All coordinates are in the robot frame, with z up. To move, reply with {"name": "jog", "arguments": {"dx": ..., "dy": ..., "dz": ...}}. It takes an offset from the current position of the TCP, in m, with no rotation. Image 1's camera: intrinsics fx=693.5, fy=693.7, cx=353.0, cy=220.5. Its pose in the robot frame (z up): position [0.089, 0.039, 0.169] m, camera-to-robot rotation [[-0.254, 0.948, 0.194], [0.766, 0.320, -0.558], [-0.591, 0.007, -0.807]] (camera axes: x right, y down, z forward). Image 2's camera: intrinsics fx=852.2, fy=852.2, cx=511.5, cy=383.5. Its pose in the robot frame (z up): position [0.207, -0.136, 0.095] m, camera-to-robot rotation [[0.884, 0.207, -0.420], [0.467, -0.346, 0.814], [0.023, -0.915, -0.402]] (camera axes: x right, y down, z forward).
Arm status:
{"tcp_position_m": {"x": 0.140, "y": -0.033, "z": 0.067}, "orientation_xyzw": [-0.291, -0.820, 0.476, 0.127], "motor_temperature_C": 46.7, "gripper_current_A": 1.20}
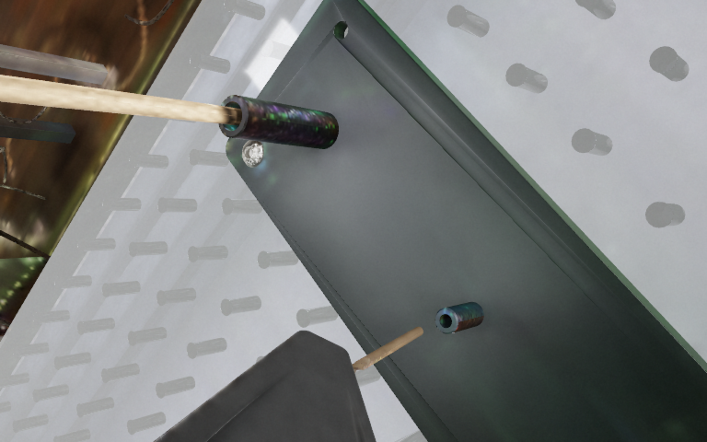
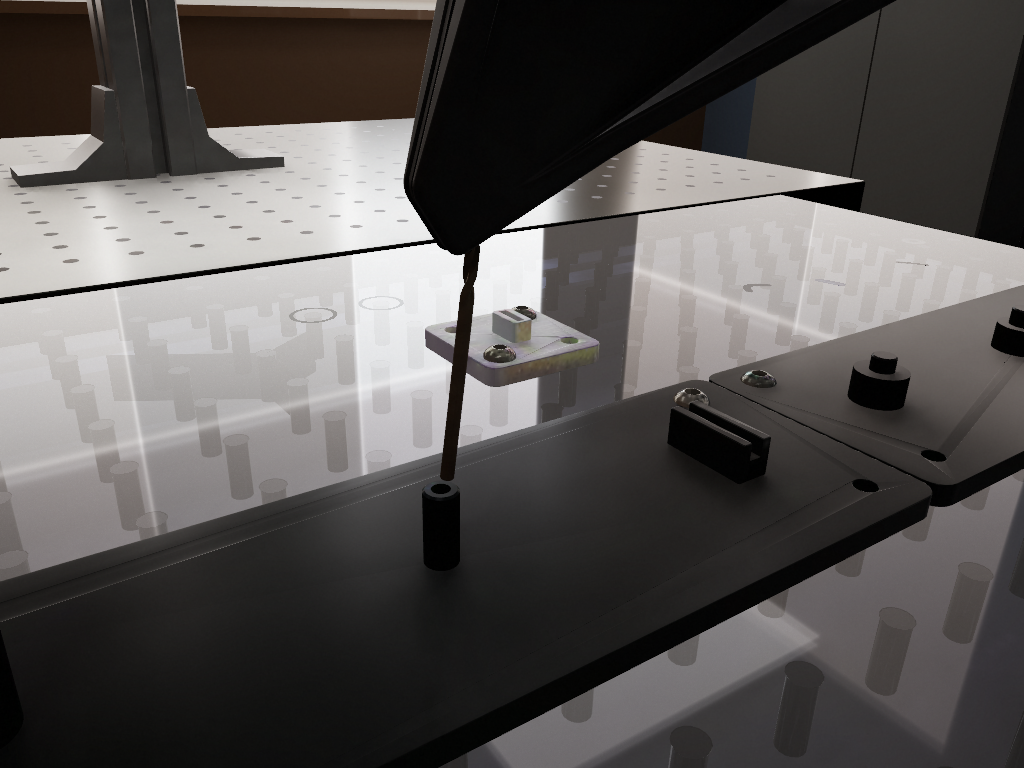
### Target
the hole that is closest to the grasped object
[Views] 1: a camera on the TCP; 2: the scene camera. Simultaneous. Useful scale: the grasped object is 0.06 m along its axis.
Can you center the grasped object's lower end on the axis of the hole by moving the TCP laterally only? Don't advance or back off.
{"name": "jog", "arguments": {"dx": -0.003, "dy": 0.004, "dz": 0.000}}
